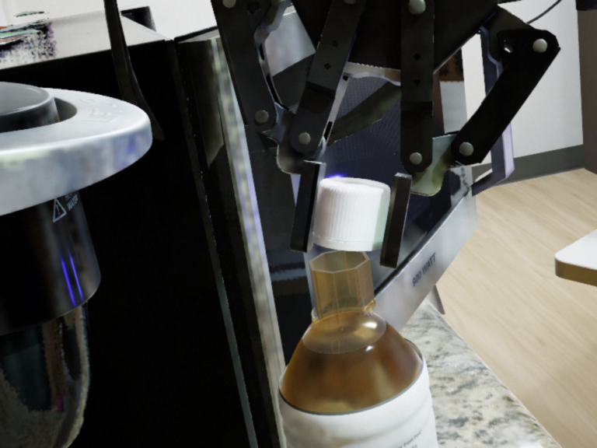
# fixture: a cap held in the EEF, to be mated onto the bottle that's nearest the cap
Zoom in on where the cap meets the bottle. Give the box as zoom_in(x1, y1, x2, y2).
zoom_in(300, 180, 430, 310)
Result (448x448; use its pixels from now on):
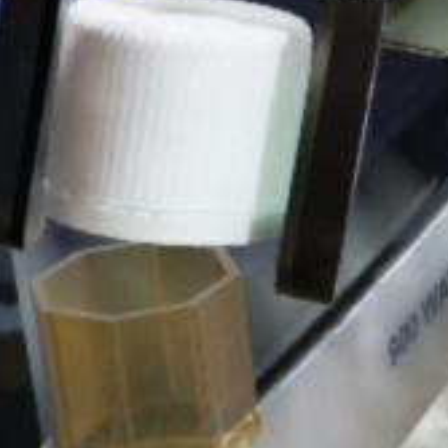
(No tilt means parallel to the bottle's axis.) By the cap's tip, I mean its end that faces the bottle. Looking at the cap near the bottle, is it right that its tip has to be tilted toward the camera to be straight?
No
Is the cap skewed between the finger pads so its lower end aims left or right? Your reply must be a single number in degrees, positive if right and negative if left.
4
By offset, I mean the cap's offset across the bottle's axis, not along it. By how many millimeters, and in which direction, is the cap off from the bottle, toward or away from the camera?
2.2 mm away from the camera
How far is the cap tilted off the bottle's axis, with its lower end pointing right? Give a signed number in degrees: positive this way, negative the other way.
-12
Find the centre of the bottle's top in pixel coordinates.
(133, 276)
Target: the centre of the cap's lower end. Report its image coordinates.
(167, 215)
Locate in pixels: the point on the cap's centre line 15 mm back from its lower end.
(177, 92)
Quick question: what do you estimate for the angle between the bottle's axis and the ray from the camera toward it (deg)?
68
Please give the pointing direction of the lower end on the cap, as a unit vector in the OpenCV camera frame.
[-0.07, 0.98, 0.21]
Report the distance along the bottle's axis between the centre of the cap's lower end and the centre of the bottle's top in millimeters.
6.4 mm
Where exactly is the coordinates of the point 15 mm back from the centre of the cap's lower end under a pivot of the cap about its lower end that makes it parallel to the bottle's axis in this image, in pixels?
(151, 97)
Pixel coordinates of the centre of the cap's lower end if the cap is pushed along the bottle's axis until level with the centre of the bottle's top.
(174, 264)
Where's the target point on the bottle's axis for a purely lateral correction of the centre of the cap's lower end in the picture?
(126, 227)
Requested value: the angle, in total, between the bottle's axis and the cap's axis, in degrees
14
